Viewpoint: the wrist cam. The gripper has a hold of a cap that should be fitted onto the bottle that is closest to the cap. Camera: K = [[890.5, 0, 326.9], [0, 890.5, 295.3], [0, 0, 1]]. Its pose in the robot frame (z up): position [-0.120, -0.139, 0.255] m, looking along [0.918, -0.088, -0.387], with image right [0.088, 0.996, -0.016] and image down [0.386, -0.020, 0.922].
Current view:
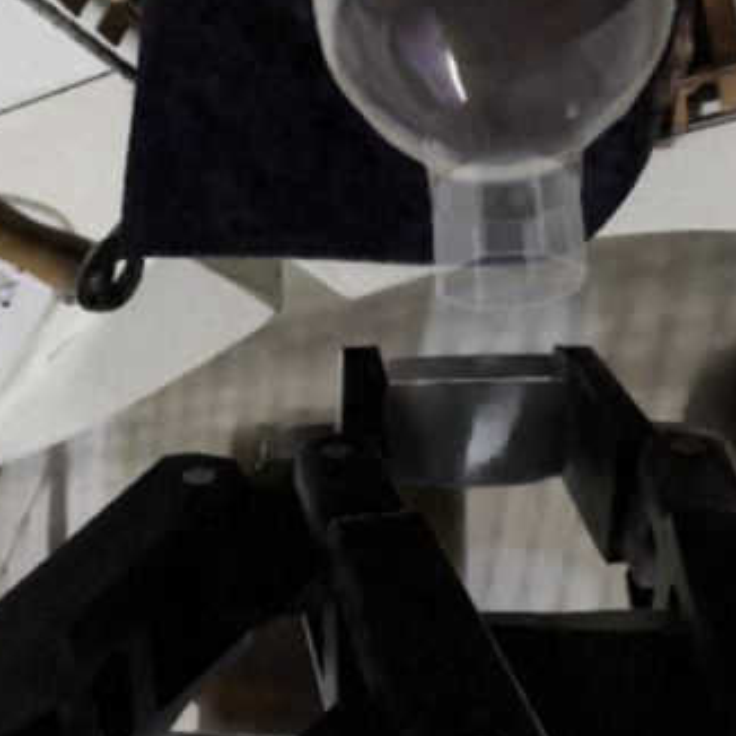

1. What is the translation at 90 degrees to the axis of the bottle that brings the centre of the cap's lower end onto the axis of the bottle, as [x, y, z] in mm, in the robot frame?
[-6.9, 6.0, 0.0]

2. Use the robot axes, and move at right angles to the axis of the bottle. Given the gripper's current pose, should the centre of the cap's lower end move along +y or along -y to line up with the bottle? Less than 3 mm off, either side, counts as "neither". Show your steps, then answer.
Move right ≈ 6.6 mm, along [-0.10, 0.99, 0.00]
Move farther from the camera ≈ -6.2 mm, along [0.99, 0.10, 0.00]
y: 6.6 × 0.99 + -6.2 × 0.1 = 5.9 mm
Final answer: +y

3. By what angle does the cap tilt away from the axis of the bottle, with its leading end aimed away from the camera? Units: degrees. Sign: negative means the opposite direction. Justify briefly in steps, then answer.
If it were straight, the cap would be seen about 71° from end-on
It's seen about 89° from end-on
Its back end leans 89 - 71 = 18° farther from the camera, so its leading end points closer to the camera
Final answer: -18

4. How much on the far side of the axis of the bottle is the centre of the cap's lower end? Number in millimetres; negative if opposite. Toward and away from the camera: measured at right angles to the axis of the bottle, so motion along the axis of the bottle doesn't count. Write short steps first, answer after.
Leading end at [474, 356], bottle at [509, 283]
Gap along the axis ≈ 10.7 mm
Pushed straight on, it lands at [471, 299]
Its miss has a component of 13.9 px farther from the camera
Scale that way ≈ 2.23 px/mm
Offset = 13.9 / 2.23 = 6.2 mm
Final answer: 6.2

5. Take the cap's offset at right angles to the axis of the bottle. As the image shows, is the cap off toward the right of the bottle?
No

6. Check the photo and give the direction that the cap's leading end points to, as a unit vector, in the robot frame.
[-0.30, -0.01, -0.95]
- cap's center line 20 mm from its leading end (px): [478, 473]
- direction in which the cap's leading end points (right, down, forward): [-0.02, -1.00, 0.09]
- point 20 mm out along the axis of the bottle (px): [517, 396]
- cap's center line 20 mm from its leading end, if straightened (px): [480, 471]
